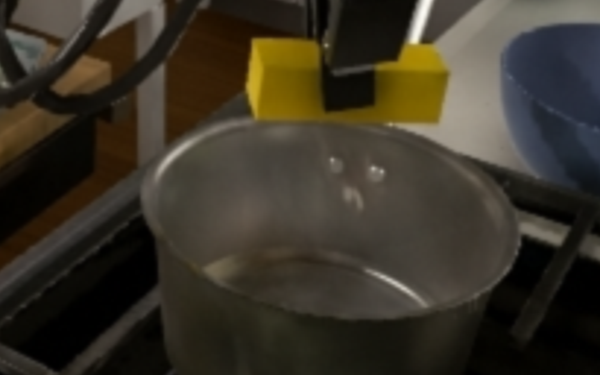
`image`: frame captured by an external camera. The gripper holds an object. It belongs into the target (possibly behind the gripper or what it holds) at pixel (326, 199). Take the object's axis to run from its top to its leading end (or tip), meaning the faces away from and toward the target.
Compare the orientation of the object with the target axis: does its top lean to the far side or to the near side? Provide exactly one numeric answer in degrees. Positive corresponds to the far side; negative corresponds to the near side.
-2
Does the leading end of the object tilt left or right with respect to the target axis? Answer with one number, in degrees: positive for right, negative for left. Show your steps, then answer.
Leading end at [341, 107]
10 mm back along its center line: [344, 87]
If it were straight, that would be at [343, 86]
The difference has a component of 1.0 px right
At about 2.34 px/mm, that's 1.0 / 2.34 = 0.4 mm
Its top leans asin(0.4 / 10) = 2° that way, so its leading end points left
=> -2
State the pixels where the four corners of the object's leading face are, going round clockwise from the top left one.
[246, 89], [422, 94], [439, 125], [255, 120]
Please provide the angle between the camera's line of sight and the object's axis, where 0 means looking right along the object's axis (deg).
61
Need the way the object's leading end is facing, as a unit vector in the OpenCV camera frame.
[-0.08, 0.89, 0.44]
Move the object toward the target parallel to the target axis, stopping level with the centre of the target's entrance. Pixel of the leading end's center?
[335, 155]
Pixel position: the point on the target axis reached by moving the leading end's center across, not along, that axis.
[332, 148]
